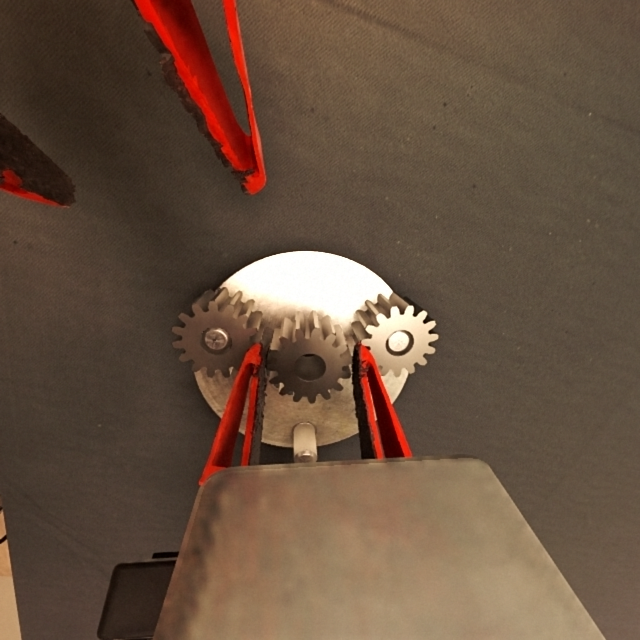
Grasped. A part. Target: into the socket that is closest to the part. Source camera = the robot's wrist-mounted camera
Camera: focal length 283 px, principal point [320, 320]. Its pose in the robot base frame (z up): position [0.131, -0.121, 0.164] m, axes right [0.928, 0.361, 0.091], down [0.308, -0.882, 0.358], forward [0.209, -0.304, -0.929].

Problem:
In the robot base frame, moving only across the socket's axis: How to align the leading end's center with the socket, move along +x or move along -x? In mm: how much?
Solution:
6 mm +x

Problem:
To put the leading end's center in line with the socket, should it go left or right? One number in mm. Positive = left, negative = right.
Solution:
2

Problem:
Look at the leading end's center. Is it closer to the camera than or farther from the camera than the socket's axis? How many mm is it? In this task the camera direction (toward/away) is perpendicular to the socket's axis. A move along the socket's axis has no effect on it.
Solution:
18 mm closer

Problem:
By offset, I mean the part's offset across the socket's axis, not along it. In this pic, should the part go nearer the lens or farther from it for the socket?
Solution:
Farther

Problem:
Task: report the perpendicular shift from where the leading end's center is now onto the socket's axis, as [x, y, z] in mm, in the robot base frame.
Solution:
[5.5, -17.3, 0.0]

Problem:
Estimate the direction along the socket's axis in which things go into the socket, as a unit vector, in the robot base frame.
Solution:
[0.00, 0.00, -1.00]

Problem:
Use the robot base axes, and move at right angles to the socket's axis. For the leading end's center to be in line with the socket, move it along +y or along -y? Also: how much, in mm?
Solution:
17 mm -y

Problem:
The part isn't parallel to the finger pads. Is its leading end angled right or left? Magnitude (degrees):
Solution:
0°

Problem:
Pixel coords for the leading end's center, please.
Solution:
[308, 344]

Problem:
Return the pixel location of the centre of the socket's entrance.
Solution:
[305, 363]

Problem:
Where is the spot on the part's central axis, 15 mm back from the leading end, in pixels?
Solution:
[309, 357]

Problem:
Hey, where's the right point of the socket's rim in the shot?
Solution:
[346, 358]

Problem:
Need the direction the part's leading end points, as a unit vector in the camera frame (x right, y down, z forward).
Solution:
[-0.07, -0.36, 0.93]

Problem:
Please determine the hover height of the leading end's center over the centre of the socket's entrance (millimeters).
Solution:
11

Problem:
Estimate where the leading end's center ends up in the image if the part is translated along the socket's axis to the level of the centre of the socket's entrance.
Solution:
[307, 336]
